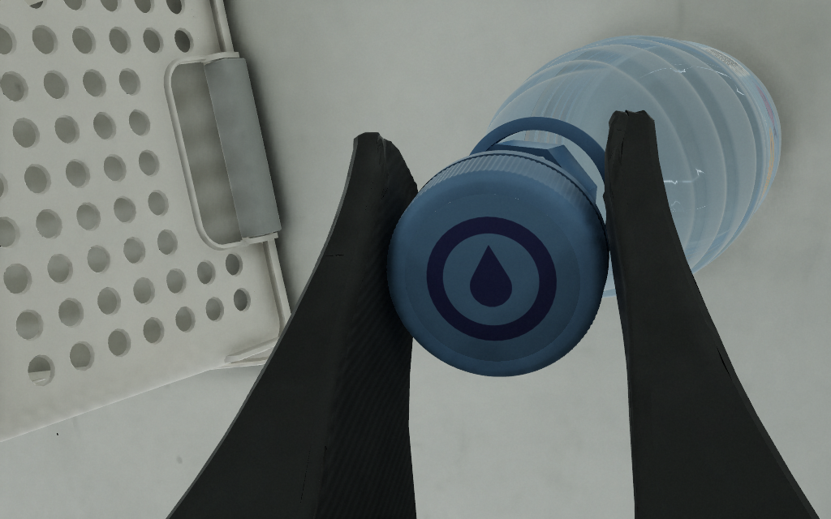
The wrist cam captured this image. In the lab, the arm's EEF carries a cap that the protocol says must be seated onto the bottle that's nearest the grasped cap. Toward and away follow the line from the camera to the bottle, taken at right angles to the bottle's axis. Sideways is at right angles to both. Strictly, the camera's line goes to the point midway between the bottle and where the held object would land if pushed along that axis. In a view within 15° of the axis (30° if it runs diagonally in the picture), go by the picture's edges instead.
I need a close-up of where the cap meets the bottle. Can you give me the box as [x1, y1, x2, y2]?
[260, 49, 730, 519]
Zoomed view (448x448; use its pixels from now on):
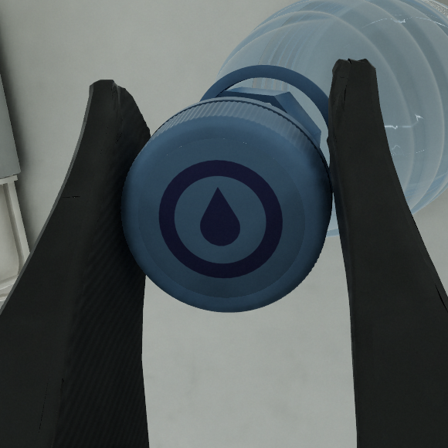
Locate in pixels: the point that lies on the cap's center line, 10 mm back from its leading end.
x=223, y=213
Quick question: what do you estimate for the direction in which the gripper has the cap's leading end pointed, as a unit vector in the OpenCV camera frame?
[0.23, -0.30, 0.92]
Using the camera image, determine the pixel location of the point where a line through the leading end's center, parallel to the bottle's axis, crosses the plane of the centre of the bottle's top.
x=281, y=167
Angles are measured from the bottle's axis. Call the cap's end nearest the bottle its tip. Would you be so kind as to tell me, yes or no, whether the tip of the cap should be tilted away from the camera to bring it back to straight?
No
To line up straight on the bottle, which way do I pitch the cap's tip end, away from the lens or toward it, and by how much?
Toward the lens, 9°
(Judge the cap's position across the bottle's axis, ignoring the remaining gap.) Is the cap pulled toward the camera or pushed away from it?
pulled
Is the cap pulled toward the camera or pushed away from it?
pulled
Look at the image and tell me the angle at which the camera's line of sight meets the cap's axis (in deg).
19°
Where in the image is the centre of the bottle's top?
x=243, y=155
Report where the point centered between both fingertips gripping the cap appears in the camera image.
x=231, y=112
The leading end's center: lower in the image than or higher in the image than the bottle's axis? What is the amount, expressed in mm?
Lower, 5 mm
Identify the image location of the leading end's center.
x=232, y=193
